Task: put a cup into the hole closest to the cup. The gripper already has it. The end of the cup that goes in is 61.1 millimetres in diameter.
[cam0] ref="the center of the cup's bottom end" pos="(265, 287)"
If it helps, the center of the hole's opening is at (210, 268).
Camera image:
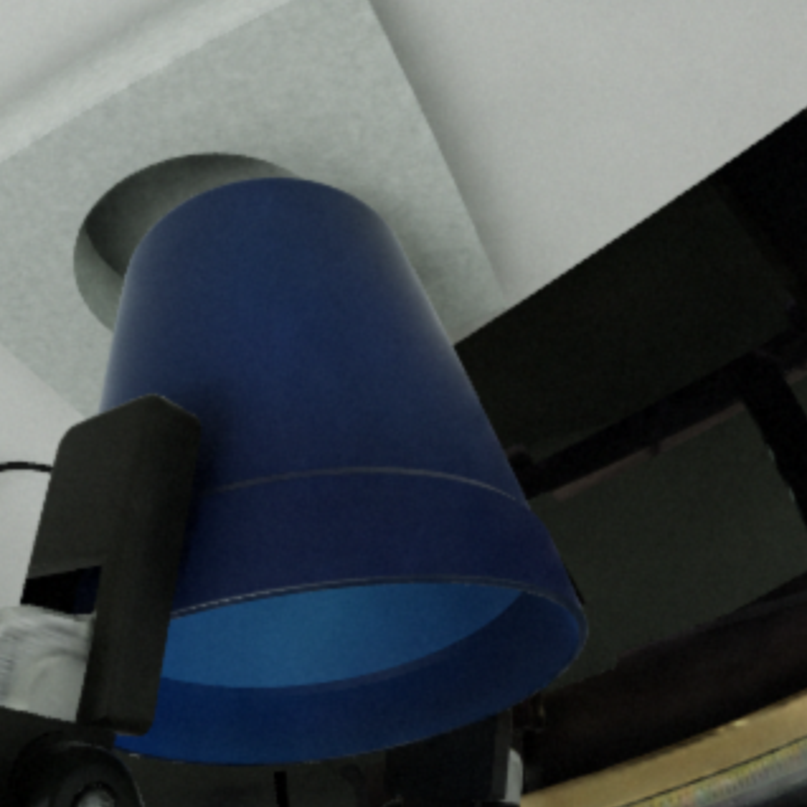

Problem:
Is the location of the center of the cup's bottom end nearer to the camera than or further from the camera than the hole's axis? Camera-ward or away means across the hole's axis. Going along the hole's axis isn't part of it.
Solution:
nearer
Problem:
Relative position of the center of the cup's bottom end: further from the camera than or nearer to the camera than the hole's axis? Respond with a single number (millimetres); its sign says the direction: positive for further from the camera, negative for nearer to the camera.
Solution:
-9.1
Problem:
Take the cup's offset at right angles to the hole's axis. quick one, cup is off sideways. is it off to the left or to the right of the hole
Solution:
to the right
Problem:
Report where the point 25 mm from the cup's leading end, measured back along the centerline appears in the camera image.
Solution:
(278, 381)
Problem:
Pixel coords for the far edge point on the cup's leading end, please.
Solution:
(270, 378)
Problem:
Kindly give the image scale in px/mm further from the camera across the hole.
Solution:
3.3
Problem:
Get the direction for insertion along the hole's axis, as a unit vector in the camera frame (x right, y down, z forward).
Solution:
[-0.09, -0.73, 0.68]
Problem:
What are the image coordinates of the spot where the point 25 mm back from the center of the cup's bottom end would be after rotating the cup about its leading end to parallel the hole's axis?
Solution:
(277, 381)
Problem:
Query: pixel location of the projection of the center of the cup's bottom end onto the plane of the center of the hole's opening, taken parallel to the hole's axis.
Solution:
(258, 232)
